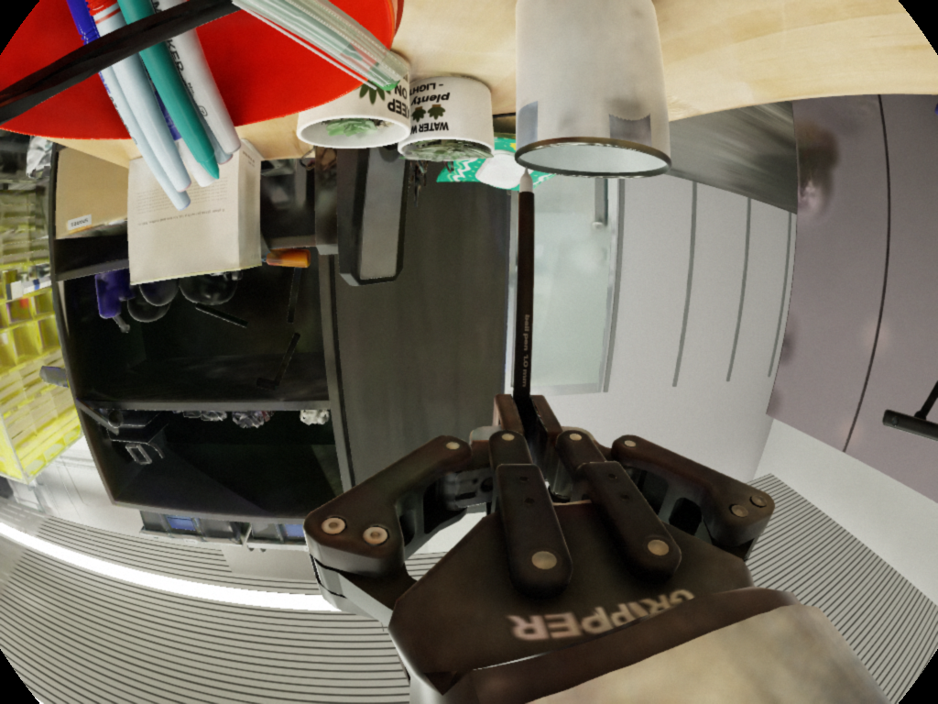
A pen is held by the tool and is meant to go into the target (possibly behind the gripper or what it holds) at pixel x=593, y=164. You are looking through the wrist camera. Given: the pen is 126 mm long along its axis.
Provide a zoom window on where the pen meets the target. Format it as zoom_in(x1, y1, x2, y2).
zoom_in(310, 0, 750, 440)
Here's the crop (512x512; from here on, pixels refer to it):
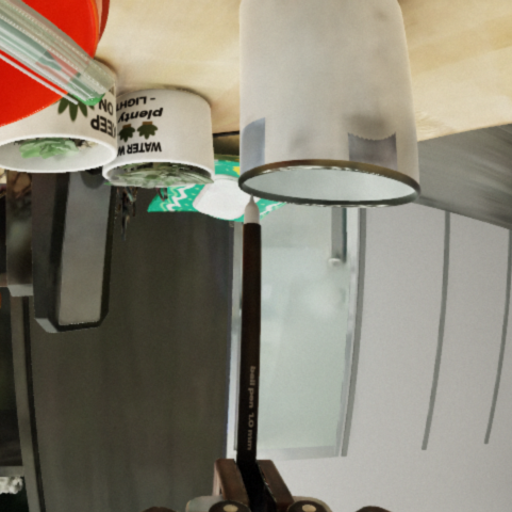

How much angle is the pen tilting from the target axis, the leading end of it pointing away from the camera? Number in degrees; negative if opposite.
16

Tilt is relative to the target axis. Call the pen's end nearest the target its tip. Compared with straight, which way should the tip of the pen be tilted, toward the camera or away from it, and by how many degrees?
Toward the camera, 16°

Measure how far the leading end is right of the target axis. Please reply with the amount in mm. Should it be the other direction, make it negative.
-31

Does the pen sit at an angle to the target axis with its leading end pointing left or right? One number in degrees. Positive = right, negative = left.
-2

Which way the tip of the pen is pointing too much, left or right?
It points too much to the left.
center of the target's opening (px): (329, 191)
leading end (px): (251, 193)
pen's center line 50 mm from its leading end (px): (251, 311)
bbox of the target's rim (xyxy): [242, 167, 415, 207]
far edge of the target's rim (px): (323, 206)
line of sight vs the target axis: 77°
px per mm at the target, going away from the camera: 0.6
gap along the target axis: 3 mm
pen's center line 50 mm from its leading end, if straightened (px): (249, 314)
